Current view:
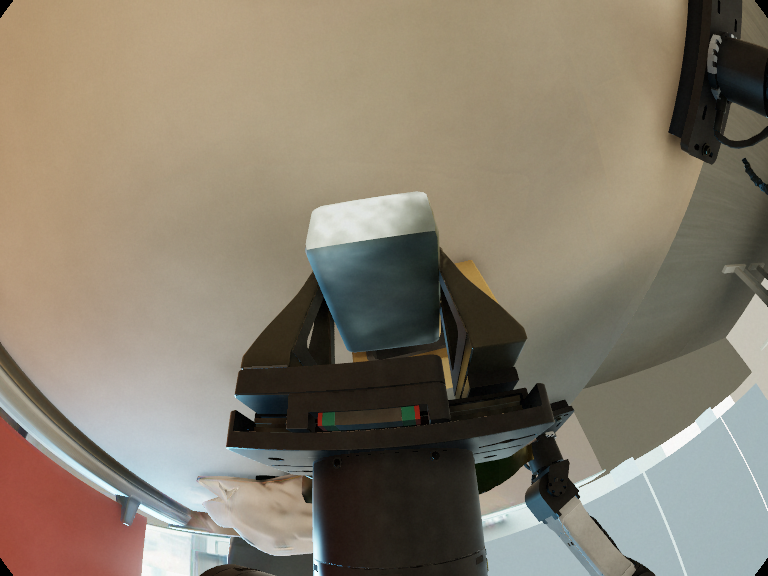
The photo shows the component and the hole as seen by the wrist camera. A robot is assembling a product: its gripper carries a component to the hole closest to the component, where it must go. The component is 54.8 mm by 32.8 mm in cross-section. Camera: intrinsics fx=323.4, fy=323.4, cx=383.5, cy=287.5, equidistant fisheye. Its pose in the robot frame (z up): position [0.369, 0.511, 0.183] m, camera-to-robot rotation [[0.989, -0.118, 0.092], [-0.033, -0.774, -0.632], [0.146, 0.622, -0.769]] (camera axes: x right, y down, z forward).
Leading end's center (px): (391, 327)
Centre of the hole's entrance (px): (412, 331)
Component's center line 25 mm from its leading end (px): (386, 301)
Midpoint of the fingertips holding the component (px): (380, 260)
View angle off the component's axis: 35 degrees
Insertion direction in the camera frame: [0.17, 0.75, 0.64]
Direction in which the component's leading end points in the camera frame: [0.14, 0.66, 0.74]
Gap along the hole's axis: 17 mm
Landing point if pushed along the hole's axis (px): (396, 345)
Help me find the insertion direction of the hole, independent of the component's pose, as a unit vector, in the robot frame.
[0.14, -0.99, 0.00]
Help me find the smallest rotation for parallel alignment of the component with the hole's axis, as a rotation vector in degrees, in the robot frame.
[-8, -1, 1]
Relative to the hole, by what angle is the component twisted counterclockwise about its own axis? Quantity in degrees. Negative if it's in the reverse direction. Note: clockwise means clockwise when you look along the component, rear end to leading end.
-7
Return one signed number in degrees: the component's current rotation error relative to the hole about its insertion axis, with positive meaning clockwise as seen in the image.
7
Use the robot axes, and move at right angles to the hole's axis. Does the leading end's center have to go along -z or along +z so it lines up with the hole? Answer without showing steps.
-z
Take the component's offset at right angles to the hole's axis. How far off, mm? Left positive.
12 mm
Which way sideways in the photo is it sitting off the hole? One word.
left
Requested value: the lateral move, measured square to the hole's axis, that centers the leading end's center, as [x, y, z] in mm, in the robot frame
[12.4, 1.8, -8.9]
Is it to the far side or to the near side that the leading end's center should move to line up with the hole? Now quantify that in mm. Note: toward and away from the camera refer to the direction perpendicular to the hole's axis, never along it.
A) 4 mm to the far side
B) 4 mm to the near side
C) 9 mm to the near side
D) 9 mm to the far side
D
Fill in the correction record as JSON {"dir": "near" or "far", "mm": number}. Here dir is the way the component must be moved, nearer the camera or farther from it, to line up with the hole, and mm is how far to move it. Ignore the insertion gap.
{"dir": "far", "mm": 9}
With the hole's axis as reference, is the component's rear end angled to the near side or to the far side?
Near side
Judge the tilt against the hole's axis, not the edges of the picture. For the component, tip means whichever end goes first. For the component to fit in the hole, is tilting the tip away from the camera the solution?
No
